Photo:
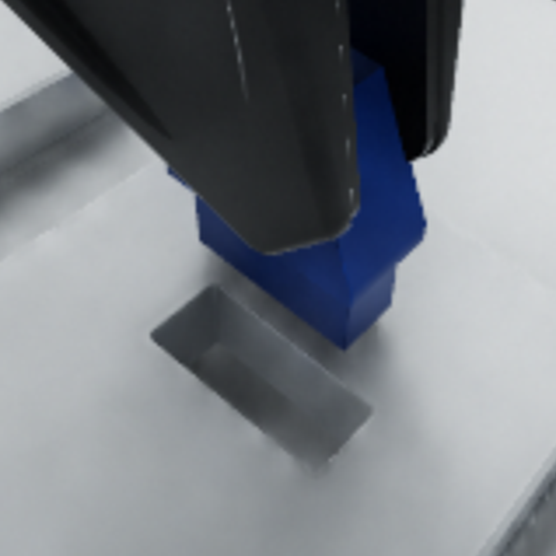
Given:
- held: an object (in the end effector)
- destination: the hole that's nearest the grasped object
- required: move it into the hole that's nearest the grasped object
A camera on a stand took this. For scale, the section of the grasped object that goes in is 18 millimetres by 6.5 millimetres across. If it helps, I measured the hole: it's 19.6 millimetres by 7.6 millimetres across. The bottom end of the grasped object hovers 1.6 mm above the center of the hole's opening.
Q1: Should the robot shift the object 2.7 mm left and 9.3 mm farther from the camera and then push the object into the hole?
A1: Not yet. That move goes the wrong way. Move the object 2.7 mm left and 9.3 mm closer to the camera. Then slide it straight in.
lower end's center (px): (294, 272)
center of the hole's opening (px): (261, 372)
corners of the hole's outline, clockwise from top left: (146, 335), (213, 281), (376, 409), (315, 475)
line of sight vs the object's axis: 36 degrees
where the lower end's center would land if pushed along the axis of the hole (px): (294, 282)
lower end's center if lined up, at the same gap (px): (261, 363)
